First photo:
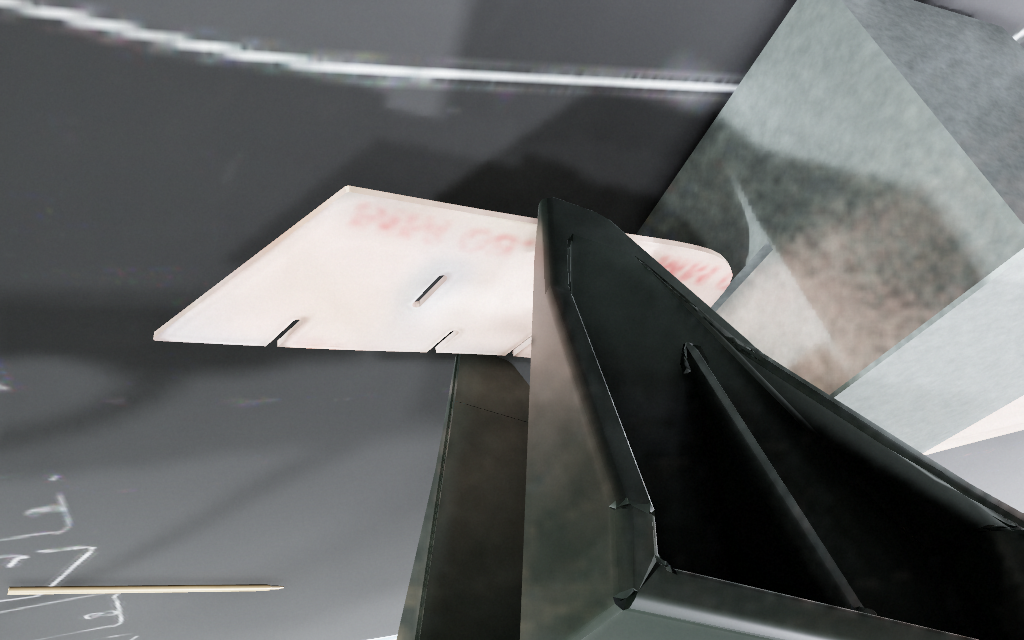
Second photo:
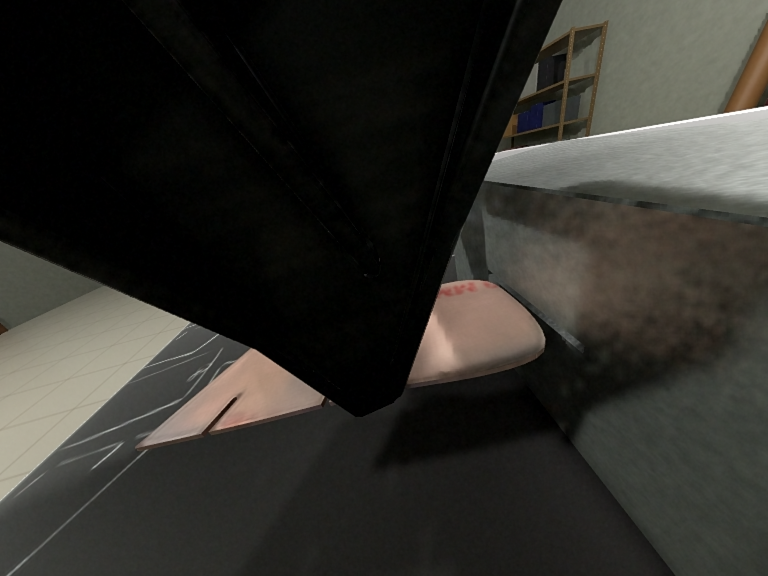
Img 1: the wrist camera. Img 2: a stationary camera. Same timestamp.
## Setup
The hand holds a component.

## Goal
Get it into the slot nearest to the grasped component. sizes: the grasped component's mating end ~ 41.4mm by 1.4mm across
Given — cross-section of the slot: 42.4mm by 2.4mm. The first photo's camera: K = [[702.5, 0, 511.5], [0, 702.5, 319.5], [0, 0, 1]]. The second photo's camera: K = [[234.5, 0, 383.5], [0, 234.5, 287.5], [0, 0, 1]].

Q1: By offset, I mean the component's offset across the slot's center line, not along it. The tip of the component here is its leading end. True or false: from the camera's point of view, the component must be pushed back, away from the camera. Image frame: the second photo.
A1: True

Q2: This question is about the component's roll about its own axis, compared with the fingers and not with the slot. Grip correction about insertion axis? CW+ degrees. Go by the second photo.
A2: -4.1°

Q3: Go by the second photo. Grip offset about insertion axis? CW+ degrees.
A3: +4.1°

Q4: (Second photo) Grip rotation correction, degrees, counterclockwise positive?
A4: +4.1°
